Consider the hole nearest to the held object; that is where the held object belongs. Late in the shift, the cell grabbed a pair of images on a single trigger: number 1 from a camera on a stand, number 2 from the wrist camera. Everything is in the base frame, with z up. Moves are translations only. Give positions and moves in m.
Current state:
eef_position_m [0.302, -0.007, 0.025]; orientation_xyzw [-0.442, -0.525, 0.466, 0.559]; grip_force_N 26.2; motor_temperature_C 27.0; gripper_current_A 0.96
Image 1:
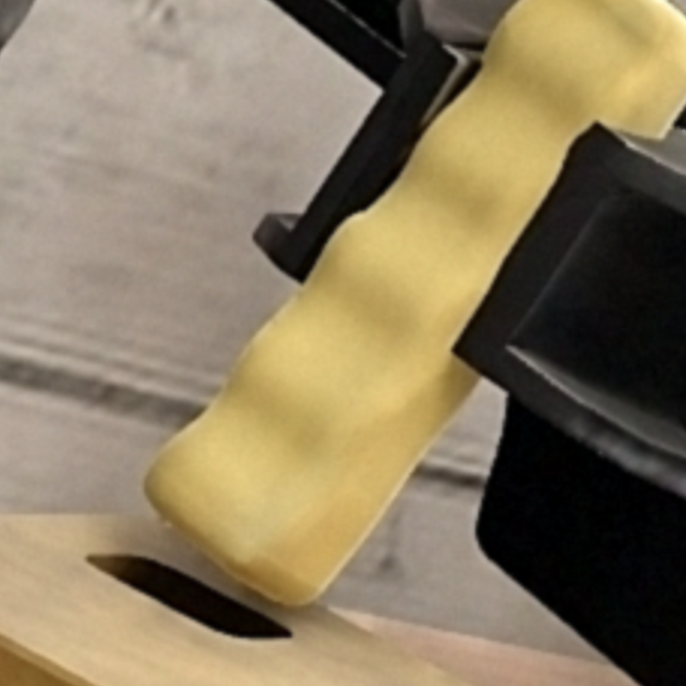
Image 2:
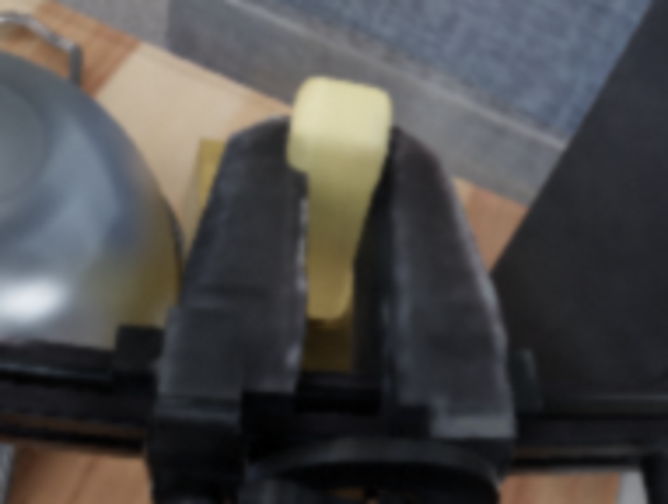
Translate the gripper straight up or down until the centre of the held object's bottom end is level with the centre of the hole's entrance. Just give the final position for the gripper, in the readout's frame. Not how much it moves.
[0.302, -0.007, 0.022]
